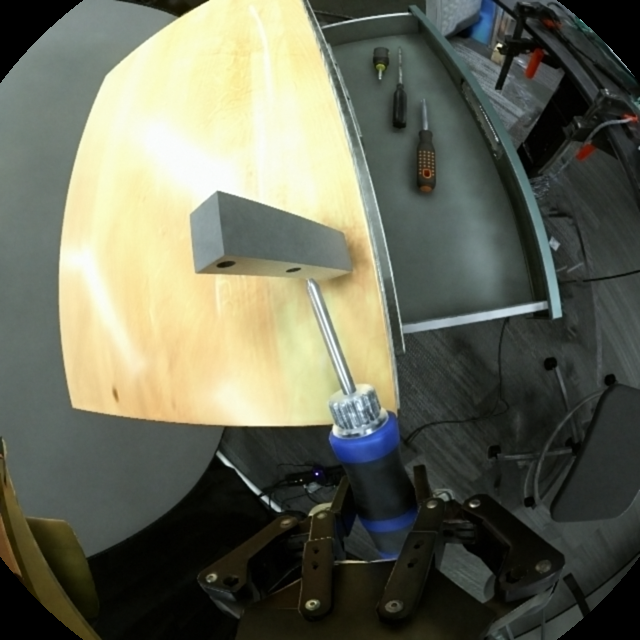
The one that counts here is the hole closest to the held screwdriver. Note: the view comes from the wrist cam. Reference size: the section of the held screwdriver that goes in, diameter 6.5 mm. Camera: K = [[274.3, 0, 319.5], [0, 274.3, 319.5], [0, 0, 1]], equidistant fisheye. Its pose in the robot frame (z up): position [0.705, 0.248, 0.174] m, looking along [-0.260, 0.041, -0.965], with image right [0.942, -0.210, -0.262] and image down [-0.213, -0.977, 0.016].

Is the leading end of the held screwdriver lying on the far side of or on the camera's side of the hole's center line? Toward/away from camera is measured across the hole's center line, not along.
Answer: camera's side
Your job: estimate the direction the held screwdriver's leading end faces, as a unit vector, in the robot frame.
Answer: [-0.10, 0.99, 0.11]
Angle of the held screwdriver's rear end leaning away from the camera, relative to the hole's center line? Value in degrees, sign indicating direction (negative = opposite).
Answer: 5
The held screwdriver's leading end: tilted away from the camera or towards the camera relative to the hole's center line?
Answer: towards
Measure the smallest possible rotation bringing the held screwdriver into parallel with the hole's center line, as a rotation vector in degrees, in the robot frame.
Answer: [-6, 0, -6]
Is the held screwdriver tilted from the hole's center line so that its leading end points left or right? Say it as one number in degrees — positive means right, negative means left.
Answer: -7
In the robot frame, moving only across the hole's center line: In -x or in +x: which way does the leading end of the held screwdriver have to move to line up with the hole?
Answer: -x
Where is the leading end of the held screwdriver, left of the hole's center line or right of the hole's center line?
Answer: right
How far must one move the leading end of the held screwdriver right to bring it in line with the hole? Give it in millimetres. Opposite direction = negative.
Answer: -6
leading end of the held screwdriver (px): (309, 279)
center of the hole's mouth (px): (293, 270)
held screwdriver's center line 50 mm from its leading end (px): (344, 379)
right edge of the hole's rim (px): (301, 268)
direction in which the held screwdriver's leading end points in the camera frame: [-0.33, -0.94, -0.04]
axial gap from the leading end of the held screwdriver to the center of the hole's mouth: 7 mm
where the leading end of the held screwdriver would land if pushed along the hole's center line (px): (306, 265)
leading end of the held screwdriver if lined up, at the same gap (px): (296, 284)
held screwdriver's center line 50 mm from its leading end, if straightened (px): (332, 384)
